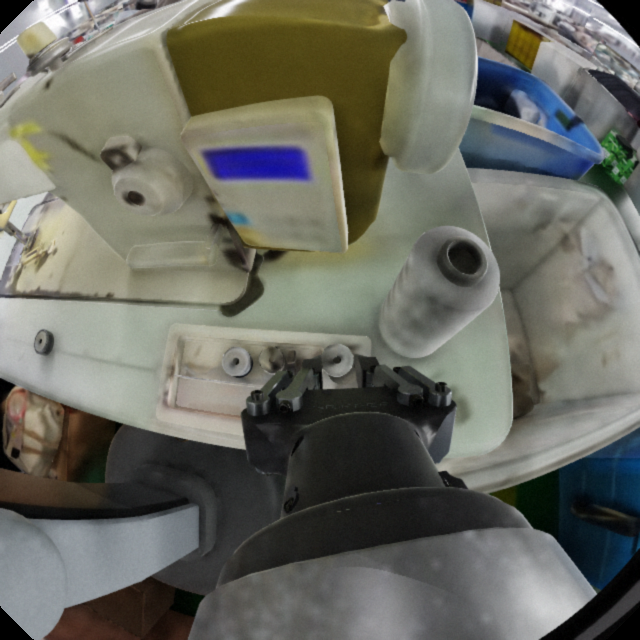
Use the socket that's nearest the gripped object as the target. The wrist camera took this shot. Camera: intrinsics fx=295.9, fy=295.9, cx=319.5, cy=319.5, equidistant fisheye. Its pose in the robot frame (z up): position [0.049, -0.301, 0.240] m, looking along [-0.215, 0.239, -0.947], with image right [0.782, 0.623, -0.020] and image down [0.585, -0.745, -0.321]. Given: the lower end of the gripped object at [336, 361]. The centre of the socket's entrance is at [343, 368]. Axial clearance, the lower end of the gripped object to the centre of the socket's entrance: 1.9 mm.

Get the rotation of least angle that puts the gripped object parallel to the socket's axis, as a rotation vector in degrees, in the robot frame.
[-4, -4, 0]
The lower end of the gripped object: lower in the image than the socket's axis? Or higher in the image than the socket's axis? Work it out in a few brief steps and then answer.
Lower end at [336, 361], socket at [343, 368]
Gap along the axis ≈ 1.9 mm
Pushed straight in, it lands at [336, 361]
Its miss has a component of 6.6 px up in the image
Scale that way ≈ 1.2 px/mm
Offset = 6.6 / 1.2 = 5.5 mm
=> higher
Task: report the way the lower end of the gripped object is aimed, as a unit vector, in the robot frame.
[-0.06, 0.07, -1.00]
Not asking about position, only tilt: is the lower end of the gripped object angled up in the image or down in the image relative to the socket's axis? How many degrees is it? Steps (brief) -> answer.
Lower end at [336, 361]
10 mm back along its center line: [337, 359]
If it were straight, that would be at [336, 358]
The difference has a component of 1.2 px down in the image
At about 1.25 px/mm, that's 1.2 / 1.25 = 1.0 mm
Its top leans asin(1.0 / 10) = 6° that way, so its lower end points up in the image
=> up, 6°
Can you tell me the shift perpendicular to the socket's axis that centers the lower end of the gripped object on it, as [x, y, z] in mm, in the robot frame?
[7.8, -0.8, 0.0]
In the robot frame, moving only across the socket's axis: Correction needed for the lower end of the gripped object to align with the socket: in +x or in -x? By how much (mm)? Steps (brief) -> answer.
Move right ≈ 5.6 mm, along [0.78, 0.62, 0.00]
Move down in the image ≈ 5.5 mm, along [0.62, -0.78, 0.00]
x: 5.6 × 0.78 + 5.5 × 0.62 = 7.8 mm
=> +x, 7.8 mm
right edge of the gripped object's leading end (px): [352, 360]
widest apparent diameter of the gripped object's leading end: 31 px
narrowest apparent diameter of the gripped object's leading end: 31 px
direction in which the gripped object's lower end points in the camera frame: [0.01, 0.23, 0.97]
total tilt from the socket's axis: 6°
